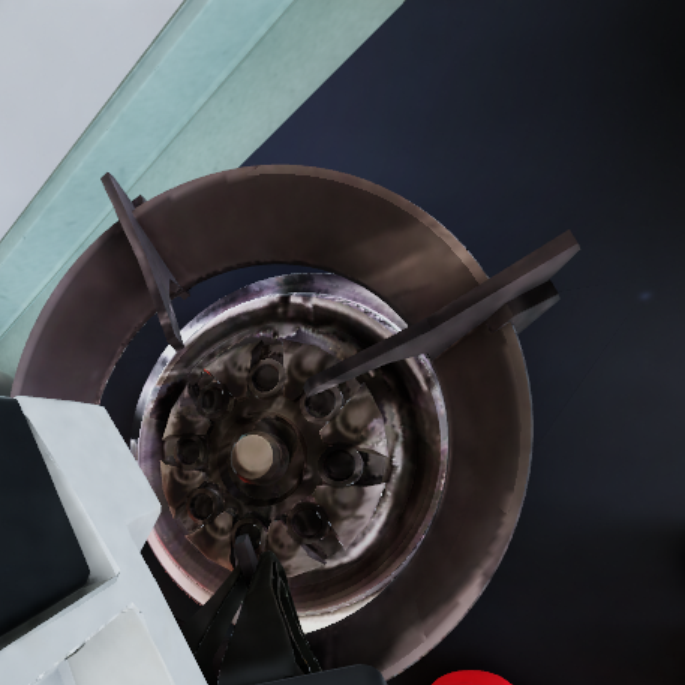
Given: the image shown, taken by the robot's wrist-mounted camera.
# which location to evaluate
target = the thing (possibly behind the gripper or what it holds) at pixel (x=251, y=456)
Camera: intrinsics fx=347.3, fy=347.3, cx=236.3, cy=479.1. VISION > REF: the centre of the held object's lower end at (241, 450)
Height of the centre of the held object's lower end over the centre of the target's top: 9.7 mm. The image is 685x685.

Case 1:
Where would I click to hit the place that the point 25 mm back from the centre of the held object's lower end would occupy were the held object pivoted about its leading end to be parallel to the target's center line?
(222, 445)
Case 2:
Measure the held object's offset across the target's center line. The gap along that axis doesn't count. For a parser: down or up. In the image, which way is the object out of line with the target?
up
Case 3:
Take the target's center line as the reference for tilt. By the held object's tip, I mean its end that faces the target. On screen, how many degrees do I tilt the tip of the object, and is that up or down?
3°, up
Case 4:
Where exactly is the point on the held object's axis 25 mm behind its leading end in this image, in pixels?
(224, 443)
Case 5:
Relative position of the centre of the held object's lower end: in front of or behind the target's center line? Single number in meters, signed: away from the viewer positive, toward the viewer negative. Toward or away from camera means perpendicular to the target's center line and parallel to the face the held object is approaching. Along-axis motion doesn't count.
+0.0030
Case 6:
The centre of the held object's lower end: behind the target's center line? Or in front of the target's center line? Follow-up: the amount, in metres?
0.0030 m behind
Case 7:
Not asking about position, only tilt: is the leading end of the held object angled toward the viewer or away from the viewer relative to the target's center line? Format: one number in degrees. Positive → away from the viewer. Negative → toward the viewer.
+2
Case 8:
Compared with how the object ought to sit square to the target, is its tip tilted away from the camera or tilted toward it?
Away from the camera
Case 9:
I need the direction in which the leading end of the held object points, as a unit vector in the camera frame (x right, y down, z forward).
[0.36, 0.06, 0.93]
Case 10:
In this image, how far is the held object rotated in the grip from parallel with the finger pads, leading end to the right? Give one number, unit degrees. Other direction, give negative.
0
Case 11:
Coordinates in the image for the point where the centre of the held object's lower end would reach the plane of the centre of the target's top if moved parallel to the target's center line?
(248, 451)
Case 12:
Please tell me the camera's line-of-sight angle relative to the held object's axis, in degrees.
22
